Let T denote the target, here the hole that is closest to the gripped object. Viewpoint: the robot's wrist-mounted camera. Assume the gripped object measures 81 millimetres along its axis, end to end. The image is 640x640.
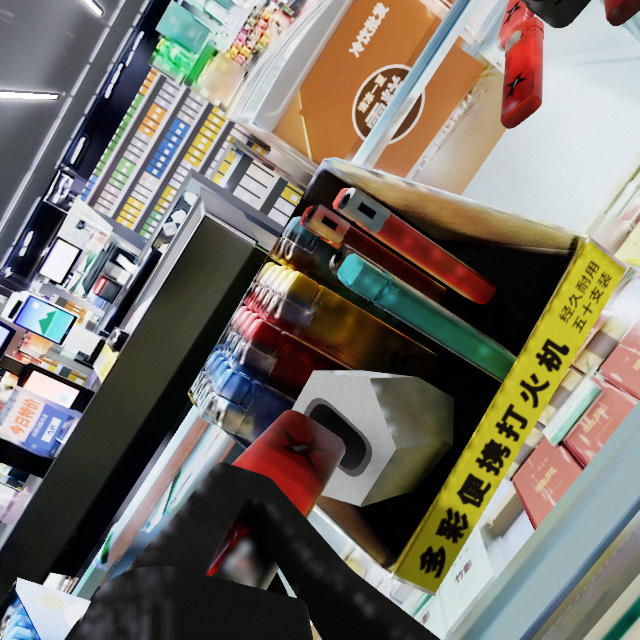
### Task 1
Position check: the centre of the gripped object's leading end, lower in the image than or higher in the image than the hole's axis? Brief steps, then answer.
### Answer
Leading end at (312, 434), hole at (335, 436)
Gap along the axis ≈ 15.3 mm
Pushed straight in, it lands at (340, 431)
Its miss has a component of 4.3 px toward the top of the picture
Scale that way ≈ 2.99 px/mm
Offset = 4.3 / 2.99 = 1.4 mm
Final answer: Higher

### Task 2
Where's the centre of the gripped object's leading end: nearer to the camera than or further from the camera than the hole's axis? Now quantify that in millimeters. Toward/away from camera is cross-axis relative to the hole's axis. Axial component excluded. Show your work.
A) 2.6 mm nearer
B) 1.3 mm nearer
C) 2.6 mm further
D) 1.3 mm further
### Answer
Leading end at (312, 434), hole at (335, 436)
Gap along the axis ≈ 15.3 mm
Pushed straight in, it lands at (340, 431)
Its miss has a component of 6.2 px nearer to the camera
Scale that way ≈ 2.36 px/mm
Offset = 6.2 / 2.36 = 2.6 mm
Final answer: A

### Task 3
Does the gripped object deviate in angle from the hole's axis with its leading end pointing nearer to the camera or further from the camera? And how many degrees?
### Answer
20 deg further

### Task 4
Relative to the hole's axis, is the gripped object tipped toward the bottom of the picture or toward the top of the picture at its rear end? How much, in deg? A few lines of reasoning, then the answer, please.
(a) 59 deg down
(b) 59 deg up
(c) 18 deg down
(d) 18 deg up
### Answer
Leading end at (312, 434)
50 mm back along its center line: (257, 507)
If it were straight, that would be at (189, 451)
The difference has a component of 63.8 px toward the bottom of the picture
At about 4.18 px/mm, that's 63.8 / 4.18 = 15.3 mm
Its rear end leans asin(15.3 / 50) = 18° that way, so its leading end points toward the top of the picture
Final answer: c

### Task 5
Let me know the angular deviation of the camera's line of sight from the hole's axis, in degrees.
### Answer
37

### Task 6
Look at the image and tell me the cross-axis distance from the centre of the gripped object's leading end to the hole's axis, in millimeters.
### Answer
3.0
